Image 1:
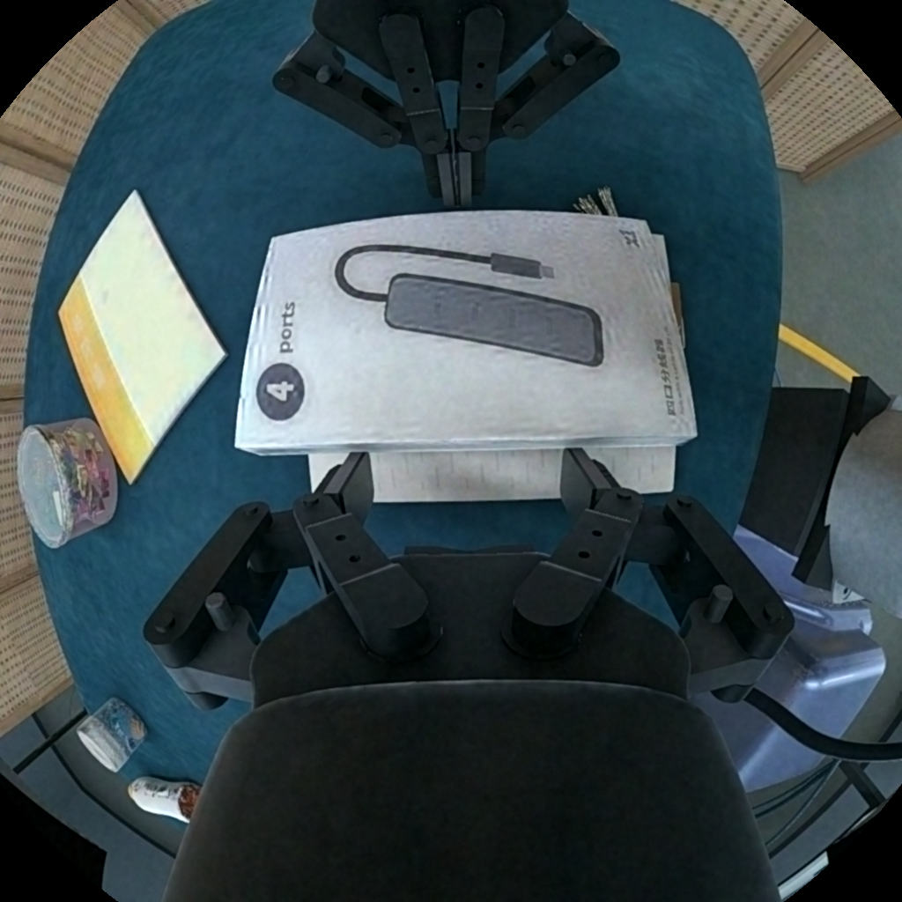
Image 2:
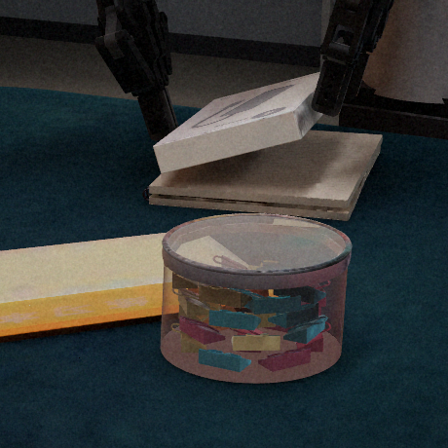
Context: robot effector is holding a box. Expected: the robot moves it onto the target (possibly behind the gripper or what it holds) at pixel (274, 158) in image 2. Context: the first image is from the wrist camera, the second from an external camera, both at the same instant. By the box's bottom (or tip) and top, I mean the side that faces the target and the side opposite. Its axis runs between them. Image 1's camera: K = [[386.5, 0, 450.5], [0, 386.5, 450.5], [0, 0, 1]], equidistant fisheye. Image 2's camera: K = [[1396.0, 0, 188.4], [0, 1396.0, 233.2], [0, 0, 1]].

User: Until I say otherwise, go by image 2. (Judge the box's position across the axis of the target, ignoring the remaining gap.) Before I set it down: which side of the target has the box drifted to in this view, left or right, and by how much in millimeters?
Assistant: Left, 13.4 millimeters
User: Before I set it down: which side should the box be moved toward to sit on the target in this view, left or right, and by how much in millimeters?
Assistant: Right, 13.4 millimeters
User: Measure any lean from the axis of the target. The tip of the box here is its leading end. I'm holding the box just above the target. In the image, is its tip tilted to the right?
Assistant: Yes
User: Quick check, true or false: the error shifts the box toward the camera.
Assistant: True
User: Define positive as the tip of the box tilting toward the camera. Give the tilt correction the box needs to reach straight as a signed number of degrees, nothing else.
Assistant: -5
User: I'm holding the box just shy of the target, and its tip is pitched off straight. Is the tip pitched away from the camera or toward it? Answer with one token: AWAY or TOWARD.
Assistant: TOWARD
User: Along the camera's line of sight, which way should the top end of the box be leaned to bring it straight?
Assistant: Toward the camera
